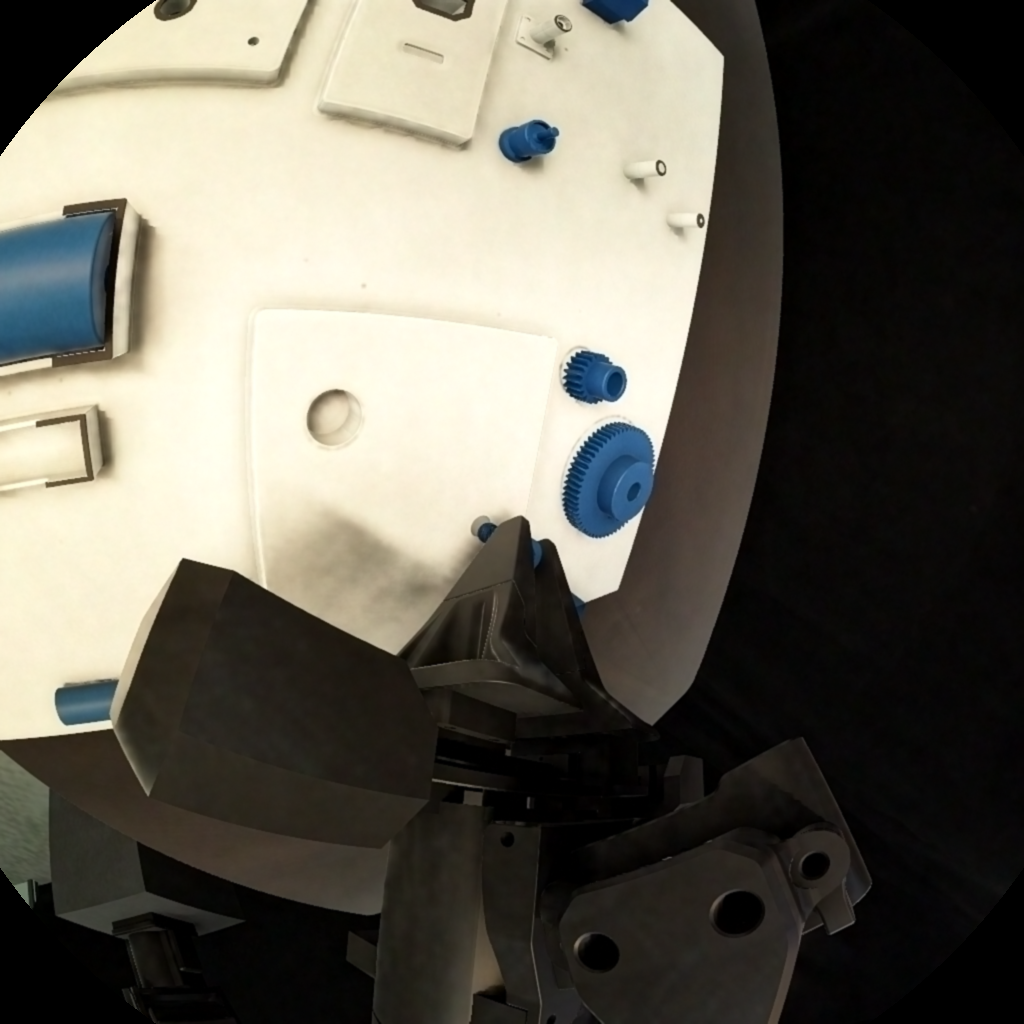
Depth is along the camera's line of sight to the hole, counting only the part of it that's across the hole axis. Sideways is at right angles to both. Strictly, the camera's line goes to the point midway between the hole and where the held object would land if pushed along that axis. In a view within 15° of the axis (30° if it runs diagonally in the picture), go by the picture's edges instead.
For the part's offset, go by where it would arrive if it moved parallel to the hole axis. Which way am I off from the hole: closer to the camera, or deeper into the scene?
Deeper into the scene.

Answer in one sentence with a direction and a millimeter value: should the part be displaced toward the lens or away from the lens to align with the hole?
It should be displaced 3.3 mm toward the lens.

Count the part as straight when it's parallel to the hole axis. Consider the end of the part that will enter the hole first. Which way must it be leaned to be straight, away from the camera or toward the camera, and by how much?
Toward the camera, 10°

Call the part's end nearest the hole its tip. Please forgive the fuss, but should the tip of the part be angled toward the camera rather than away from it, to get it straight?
Yes

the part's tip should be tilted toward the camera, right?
yes
